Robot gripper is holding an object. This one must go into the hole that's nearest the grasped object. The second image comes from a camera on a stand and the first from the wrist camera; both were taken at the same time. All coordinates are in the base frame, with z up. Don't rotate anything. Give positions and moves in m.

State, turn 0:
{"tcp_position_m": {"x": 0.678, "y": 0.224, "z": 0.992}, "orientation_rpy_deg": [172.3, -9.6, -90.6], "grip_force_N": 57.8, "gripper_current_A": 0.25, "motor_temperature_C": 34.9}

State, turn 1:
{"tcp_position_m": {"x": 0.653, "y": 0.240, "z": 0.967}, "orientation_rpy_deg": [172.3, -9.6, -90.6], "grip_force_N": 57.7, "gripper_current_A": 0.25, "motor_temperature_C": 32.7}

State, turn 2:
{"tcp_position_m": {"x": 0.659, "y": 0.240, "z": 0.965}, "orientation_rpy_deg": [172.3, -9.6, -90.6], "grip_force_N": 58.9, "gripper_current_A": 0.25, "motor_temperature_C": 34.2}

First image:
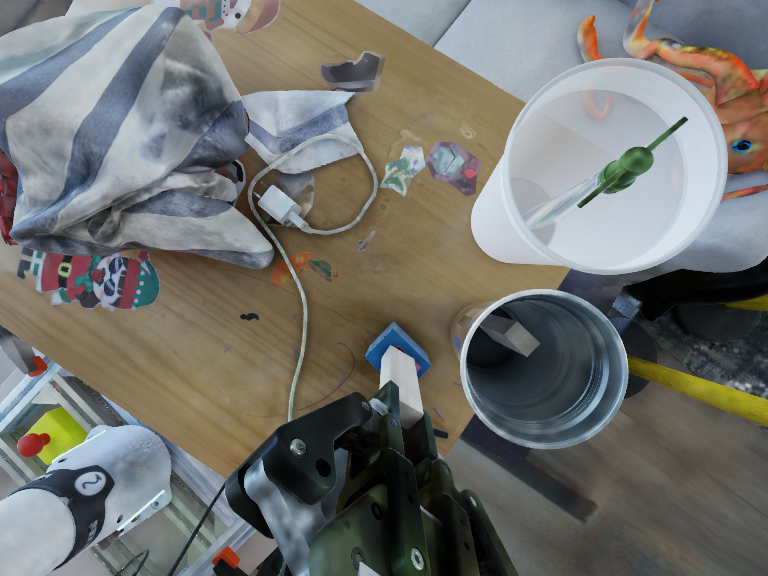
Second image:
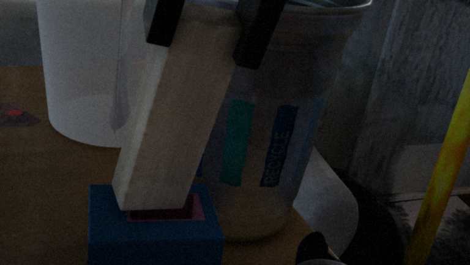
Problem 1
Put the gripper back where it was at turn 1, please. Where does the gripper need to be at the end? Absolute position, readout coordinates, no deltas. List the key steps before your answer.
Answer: Now at {"x": 0.659, "y": 0.240, "z": 0.965}
Move by {"x": -0.006, "y": 0.000, "z": 0.002}
x: 0.659 - 0.006 = 0.653
y: 0.240 + 0.000 = 0.240
z: 0.965 + 0.002 = 0.967
Final answer: {"x": 0.653, "y": 0.240, "z": 0.967}
